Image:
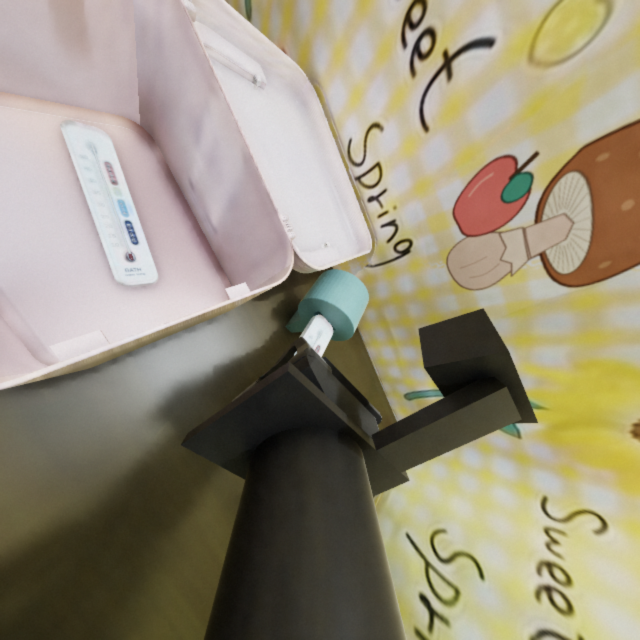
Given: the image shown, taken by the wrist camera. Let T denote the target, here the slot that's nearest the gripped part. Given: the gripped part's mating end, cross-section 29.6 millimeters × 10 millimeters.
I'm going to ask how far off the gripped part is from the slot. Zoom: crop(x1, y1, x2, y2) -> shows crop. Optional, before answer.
crop(260, 270, 360, 370)
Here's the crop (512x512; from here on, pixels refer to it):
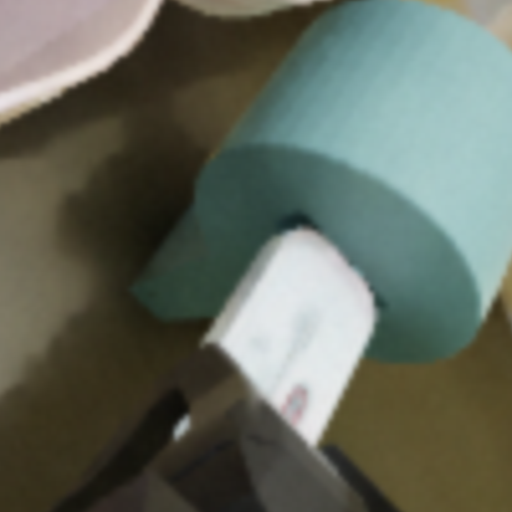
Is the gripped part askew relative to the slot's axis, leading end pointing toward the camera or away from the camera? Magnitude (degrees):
away, 5°
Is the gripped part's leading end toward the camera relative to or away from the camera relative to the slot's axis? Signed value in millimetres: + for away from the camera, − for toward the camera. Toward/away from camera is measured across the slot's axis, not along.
-2.0
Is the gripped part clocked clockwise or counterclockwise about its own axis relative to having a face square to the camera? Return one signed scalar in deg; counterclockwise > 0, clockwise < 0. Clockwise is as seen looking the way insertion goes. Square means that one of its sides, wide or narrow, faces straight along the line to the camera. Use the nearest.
-28
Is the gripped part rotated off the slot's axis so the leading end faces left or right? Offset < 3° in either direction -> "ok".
ok
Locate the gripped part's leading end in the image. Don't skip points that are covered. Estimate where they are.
(331, 263)
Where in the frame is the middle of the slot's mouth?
(330, 265)
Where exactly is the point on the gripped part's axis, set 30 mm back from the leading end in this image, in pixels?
(273, 366)
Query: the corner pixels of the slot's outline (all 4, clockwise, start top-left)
(269, 221), (303, 211), (390, 308), (354, 314)
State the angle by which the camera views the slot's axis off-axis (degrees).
58°
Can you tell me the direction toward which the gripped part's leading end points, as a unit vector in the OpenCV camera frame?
[0.40, -0.69, 0.60]
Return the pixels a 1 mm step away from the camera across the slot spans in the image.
2.4
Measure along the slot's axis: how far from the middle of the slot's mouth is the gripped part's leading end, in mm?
0.8 mm
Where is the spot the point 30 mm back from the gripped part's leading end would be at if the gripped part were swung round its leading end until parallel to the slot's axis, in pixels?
(267, 370)
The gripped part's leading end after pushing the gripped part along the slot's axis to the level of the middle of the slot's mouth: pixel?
(333, 261)
